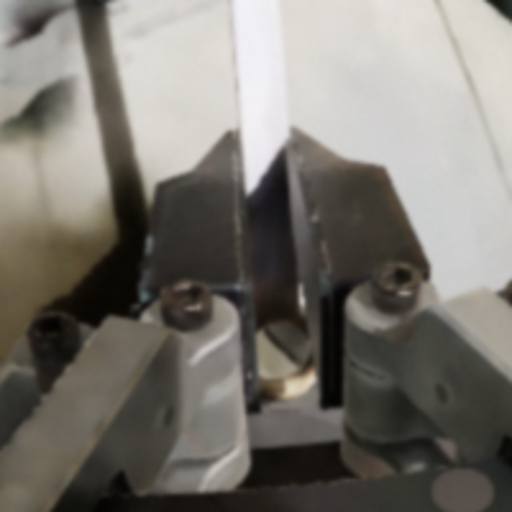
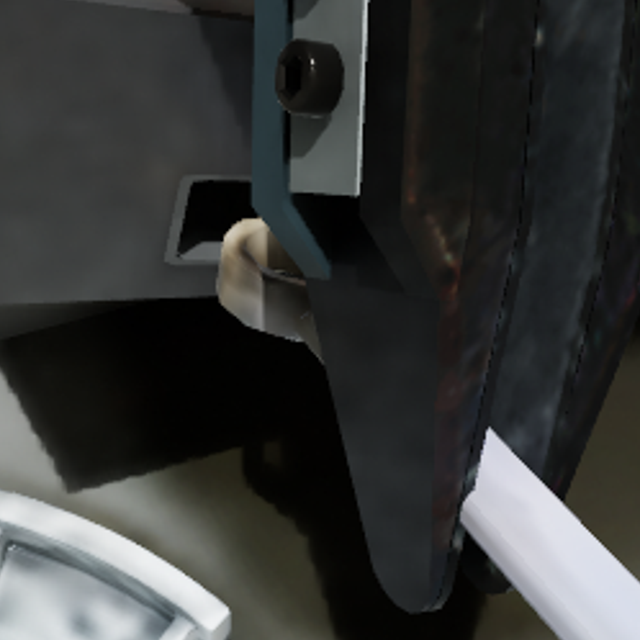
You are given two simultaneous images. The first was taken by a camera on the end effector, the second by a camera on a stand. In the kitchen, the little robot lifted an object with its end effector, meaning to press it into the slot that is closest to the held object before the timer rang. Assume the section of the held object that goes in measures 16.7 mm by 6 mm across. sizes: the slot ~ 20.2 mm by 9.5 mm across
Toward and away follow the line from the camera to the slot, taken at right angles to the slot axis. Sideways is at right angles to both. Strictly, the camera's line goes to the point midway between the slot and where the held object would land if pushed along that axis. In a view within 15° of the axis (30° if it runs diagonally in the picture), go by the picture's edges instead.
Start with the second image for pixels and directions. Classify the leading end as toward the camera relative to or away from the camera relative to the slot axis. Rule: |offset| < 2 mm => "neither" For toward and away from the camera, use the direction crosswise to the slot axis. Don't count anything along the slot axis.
neither
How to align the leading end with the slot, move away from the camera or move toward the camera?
toward
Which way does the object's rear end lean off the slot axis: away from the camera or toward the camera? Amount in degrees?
toward, 1.1 degrees
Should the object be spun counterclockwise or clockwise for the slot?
Clockwise
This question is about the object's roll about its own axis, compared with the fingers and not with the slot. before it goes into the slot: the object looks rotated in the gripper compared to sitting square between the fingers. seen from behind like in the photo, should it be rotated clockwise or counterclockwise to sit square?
clockwise
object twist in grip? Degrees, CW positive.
-3.7°
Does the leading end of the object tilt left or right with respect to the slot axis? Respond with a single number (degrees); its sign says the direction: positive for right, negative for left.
0.2
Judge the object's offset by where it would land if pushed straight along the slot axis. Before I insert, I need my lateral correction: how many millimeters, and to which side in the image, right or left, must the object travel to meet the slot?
2 mm, right
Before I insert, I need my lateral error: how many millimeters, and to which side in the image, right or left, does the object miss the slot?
2 mm, left
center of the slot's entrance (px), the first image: [278, 401]
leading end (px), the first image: [278, 396]
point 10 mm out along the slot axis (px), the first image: [274, 347]
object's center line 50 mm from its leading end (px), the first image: [261, 112]
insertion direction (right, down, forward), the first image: [0.08, 0.99, -0.08]
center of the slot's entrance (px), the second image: [266, 221]
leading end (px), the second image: [262, 238]
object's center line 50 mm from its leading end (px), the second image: [533, 534]
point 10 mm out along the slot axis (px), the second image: [310, 268]
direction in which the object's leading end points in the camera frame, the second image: [-0.51, -0.62, 0.60]
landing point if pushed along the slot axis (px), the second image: [261, 237]
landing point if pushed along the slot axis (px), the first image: [278, 397]
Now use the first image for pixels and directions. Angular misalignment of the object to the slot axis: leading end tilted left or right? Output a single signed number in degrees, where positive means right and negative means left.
-1.0
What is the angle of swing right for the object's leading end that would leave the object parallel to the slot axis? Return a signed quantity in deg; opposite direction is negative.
1.0
